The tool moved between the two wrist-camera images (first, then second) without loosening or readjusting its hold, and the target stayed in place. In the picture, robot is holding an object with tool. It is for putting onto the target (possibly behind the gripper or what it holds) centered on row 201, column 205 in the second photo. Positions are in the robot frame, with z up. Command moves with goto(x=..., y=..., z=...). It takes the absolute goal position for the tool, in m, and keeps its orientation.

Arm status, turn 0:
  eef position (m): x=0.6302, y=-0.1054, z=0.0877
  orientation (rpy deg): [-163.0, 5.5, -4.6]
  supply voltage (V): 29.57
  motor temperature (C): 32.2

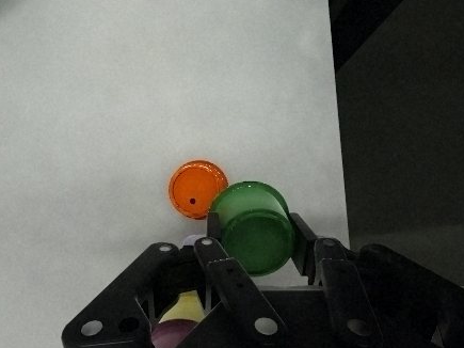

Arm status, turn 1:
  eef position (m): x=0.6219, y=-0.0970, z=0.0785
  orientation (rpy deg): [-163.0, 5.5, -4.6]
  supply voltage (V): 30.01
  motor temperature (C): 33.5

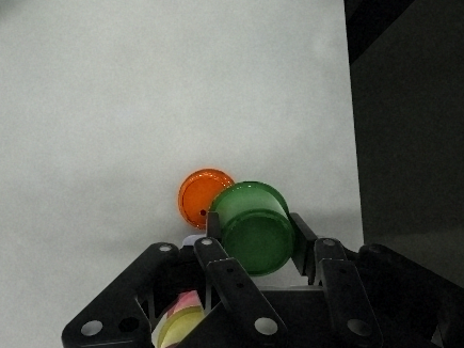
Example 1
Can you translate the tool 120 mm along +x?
goto(x=0.7419, y=-0.0970, z=0.0785)
